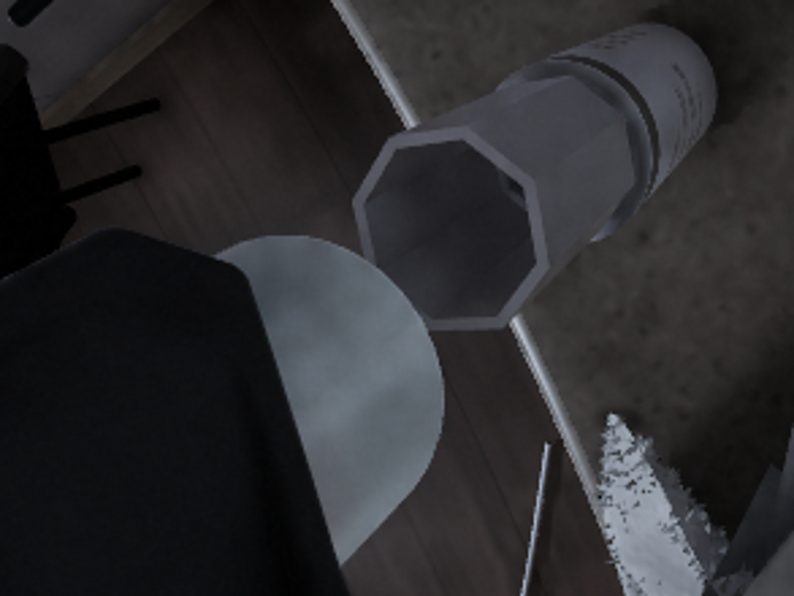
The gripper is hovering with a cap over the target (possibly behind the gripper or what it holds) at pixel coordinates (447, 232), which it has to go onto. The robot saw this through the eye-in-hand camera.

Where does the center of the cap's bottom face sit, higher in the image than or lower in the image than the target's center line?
Lower
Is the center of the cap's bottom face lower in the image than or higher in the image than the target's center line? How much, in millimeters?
Lower, 9.9 mm
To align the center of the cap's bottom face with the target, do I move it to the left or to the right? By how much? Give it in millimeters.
Right, 3.0 mm
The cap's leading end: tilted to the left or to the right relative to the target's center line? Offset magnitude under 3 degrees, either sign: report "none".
none
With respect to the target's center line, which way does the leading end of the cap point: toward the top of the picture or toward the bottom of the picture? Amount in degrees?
Down, 1 degree
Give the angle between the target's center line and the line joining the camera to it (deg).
28 degrees
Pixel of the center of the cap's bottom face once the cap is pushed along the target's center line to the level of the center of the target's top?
(410, 302)
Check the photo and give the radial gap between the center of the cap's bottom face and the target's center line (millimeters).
10.3 mm
